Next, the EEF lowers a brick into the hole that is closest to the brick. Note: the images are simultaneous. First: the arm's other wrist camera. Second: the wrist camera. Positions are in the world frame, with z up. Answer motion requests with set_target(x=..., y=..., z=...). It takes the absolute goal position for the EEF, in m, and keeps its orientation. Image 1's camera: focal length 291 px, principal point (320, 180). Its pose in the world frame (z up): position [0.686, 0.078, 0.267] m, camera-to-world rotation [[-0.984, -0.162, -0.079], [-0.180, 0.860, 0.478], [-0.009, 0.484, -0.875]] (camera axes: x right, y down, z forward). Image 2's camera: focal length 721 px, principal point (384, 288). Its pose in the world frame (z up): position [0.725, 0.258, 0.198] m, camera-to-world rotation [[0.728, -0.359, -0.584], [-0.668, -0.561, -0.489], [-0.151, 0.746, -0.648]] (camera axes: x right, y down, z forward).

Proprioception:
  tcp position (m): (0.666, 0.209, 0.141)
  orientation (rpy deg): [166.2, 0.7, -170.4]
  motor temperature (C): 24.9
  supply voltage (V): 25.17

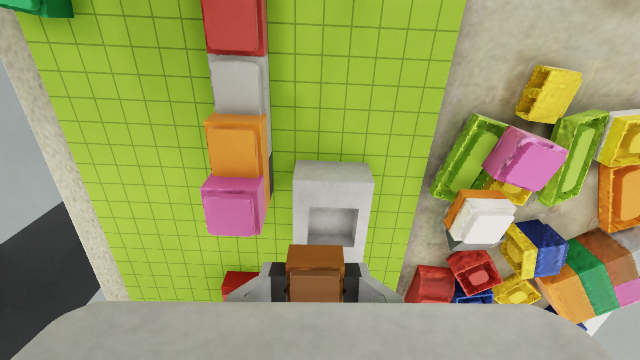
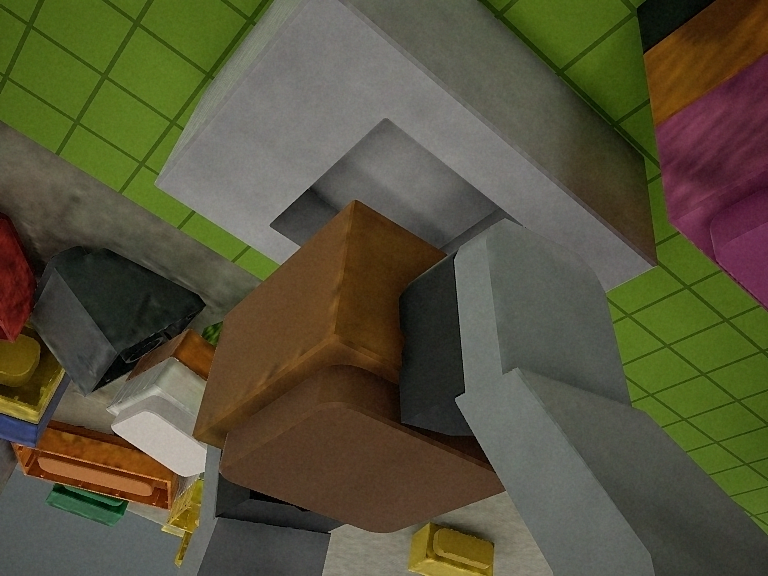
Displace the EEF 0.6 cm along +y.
set_target(x=0.666, y=0.215, z=0.141)
